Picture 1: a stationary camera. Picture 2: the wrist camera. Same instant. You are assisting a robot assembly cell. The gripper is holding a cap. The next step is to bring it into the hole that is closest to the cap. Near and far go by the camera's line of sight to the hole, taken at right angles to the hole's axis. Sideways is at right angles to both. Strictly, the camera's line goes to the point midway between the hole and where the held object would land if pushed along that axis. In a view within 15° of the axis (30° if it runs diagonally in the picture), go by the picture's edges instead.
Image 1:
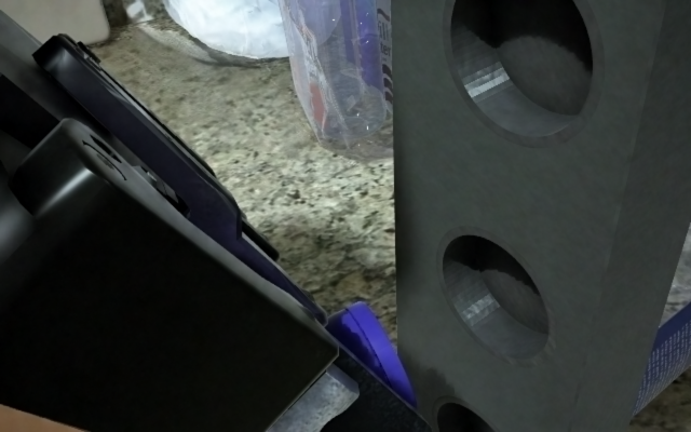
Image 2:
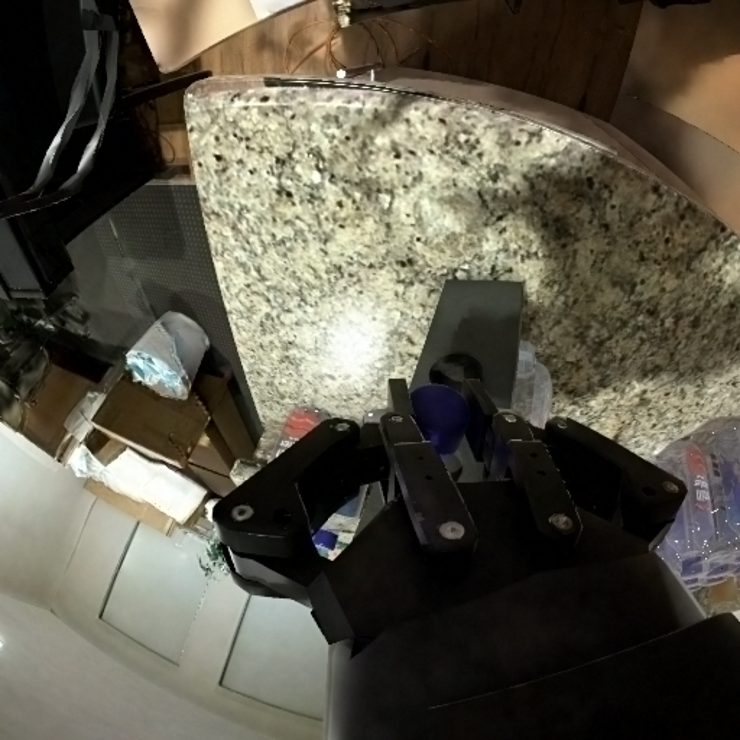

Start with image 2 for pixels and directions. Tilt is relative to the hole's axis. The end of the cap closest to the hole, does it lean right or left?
It leans left.
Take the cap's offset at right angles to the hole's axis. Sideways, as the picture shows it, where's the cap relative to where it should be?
Too far right
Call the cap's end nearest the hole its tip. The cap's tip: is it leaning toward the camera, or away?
toward
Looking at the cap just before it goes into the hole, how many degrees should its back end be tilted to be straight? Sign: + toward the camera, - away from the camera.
+2°
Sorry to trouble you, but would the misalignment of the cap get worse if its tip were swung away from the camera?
No
